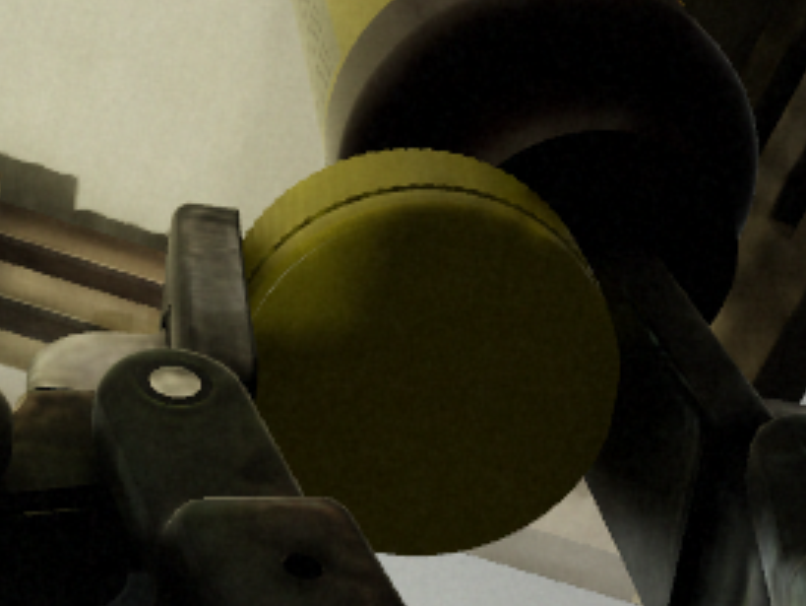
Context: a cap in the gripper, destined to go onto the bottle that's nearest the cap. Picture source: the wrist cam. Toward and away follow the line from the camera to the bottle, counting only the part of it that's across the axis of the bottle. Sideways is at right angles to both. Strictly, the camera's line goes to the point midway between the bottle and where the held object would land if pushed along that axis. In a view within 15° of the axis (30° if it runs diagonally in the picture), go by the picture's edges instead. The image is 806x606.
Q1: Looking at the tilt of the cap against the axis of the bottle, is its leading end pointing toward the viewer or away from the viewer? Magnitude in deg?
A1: away, 4°
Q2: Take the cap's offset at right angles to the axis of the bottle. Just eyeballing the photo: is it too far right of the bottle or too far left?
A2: It's too far left.
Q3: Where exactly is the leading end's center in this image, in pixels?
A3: [403, 322]
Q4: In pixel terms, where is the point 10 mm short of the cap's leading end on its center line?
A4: [417, 367]
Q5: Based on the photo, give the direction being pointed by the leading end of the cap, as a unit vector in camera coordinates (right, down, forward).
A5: [0.02, -0.28, 0.96]
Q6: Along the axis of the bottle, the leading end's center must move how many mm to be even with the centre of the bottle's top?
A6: 5 mm
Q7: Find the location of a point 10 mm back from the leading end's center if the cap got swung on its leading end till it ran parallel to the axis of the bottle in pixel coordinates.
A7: [417, 374]
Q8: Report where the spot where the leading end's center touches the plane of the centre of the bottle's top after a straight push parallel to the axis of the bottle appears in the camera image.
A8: [397, 300]
